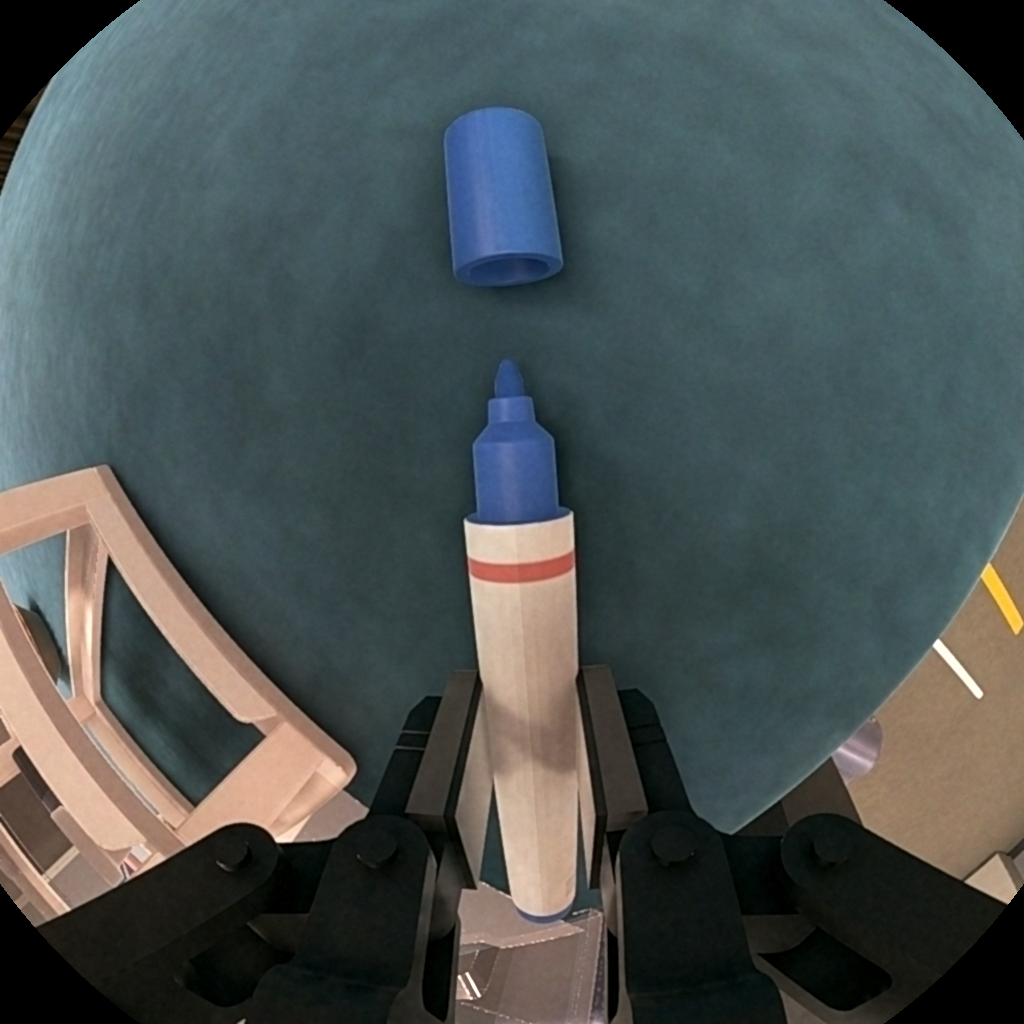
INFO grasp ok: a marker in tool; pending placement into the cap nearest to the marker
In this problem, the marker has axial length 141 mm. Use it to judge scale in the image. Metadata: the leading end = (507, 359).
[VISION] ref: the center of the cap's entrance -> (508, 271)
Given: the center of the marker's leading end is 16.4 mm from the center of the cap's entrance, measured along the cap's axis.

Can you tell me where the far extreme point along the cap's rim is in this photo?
(509, 282)
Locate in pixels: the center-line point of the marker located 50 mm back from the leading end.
(527, 647)
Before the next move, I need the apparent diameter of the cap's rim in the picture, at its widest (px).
81 px
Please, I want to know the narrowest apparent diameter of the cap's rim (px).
24 px
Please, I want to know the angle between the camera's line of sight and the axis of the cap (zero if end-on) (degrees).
72°
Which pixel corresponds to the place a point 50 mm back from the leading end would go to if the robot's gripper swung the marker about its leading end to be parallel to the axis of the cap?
(533, 636)
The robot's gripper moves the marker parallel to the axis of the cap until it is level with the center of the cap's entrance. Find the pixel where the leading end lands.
(497, 266)
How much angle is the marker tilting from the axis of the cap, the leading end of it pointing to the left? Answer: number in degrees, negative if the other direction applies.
-1
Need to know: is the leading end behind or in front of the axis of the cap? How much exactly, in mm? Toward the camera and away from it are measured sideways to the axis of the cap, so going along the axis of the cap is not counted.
In front, 4 mm
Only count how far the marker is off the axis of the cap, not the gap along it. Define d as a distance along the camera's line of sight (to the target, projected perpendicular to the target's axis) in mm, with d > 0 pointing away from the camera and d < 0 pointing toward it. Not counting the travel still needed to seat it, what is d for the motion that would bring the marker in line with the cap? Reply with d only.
4
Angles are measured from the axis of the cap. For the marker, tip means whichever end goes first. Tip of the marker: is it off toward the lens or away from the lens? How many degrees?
Away from the lens, 4°
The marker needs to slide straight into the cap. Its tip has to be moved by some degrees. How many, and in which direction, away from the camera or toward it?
4 degrees, toward the camera.
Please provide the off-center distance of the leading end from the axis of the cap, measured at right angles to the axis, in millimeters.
4 mm
